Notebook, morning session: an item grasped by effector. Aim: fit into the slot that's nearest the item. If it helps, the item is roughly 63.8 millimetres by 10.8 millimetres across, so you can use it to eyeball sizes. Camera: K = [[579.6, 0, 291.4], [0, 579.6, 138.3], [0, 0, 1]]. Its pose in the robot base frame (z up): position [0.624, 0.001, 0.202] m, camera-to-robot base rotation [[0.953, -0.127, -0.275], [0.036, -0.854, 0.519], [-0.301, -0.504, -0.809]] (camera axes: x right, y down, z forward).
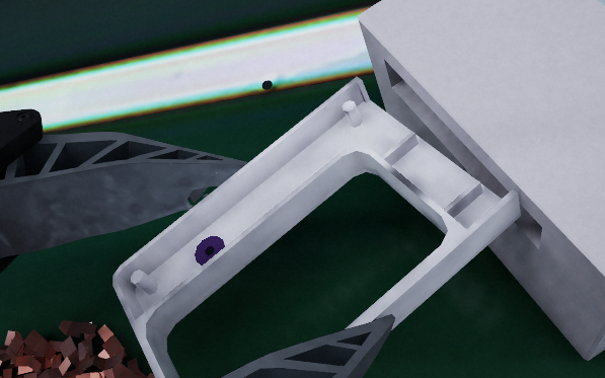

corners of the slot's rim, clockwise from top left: [383, 58], [542, 227], [539, 249], [391, 87]
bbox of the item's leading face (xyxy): [356, 76, 520, 215]
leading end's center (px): [429, 138]
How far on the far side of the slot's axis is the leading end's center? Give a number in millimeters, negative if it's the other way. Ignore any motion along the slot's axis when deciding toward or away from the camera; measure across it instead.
-1.8
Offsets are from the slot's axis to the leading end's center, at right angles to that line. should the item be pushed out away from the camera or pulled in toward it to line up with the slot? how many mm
pushed out away from the camera, 1.8 mm
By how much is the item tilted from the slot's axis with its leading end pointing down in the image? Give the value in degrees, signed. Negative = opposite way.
-6
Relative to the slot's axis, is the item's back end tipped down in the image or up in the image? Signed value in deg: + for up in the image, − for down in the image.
-6
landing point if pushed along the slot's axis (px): [444, 128]
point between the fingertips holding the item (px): [313, 236]
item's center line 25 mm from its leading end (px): [362, 194]
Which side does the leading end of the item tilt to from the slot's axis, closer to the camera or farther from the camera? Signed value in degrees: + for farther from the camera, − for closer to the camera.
5
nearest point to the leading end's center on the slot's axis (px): [440, 156]
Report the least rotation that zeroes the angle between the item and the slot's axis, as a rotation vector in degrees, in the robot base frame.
[1, -1, -8]
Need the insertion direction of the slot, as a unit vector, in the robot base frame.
[0.86, 0.51, 0.00]
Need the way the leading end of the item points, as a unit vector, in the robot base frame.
[0.78, 0.63, -0.03]
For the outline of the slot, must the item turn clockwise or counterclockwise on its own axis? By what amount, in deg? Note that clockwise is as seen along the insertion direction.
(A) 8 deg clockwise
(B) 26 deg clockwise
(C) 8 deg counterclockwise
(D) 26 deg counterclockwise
A
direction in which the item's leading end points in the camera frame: [0.77, -0.62, 0.13]
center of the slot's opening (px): [455, 146]
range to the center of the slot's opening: 17.1 cm
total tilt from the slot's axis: 8 deg
